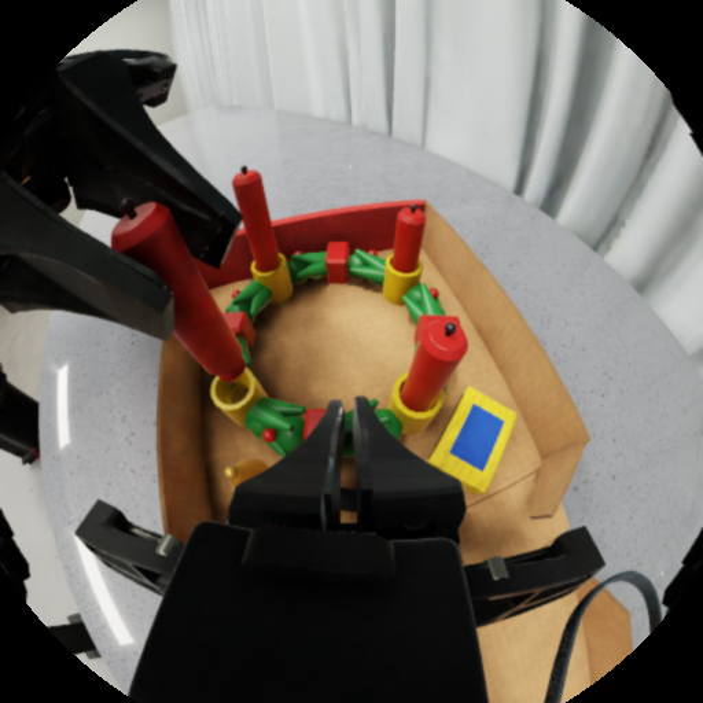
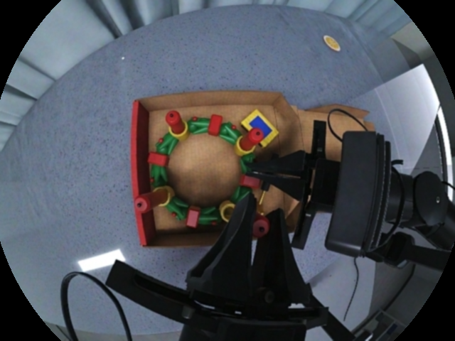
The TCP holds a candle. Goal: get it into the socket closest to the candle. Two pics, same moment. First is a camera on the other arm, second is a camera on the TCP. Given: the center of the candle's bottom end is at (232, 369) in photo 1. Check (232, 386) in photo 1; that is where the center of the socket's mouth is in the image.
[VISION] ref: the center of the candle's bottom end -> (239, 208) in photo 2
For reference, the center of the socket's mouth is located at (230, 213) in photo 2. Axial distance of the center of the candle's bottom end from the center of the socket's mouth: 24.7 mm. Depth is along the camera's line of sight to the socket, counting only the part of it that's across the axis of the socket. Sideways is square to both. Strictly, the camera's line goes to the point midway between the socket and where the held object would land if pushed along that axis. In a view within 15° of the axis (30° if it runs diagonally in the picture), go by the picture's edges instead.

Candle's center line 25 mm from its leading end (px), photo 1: (205, 332)
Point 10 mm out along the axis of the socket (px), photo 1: (224, 377)
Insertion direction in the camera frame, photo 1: [0.01, 0.53, 0.85]
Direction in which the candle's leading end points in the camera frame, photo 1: [0.01, 0.51, 0.86]
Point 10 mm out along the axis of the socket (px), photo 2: (231, 214)
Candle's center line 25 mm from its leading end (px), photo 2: (244, 213)
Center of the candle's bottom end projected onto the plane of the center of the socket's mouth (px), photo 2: (235, 205)
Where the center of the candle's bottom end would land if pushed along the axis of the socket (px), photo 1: (251, 394)
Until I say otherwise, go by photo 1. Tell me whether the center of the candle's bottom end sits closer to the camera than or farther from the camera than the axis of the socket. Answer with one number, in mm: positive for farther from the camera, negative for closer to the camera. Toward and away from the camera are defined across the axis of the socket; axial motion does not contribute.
-10
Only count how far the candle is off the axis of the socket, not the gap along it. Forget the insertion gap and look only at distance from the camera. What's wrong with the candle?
Too close to the camera.
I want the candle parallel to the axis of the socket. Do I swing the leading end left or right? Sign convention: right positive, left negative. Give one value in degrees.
-1
